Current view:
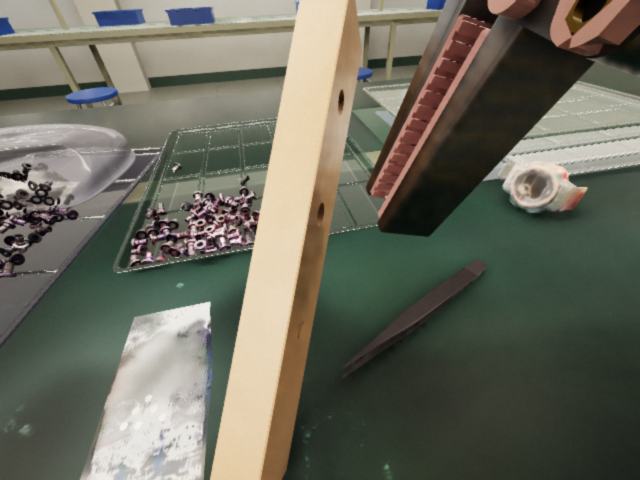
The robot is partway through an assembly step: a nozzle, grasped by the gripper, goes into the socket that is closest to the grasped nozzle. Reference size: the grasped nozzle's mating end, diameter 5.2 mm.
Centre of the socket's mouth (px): (320, 214)
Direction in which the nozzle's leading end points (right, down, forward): [-0.96, -0.17, 0.21]
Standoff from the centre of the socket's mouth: 22.5 mm
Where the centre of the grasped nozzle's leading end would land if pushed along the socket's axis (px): (326, 193)
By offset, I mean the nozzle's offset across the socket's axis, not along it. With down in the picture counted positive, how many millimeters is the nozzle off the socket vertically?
-8.4 mm
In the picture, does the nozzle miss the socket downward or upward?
It misses upward in the picture.
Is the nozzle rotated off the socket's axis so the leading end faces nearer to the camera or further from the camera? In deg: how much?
2 degrees nearer
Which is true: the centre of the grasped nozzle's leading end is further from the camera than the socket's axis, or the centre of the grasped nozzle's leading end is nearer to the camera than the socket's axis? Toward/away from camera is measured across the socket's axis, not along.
Further
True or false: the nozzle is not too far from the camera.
False
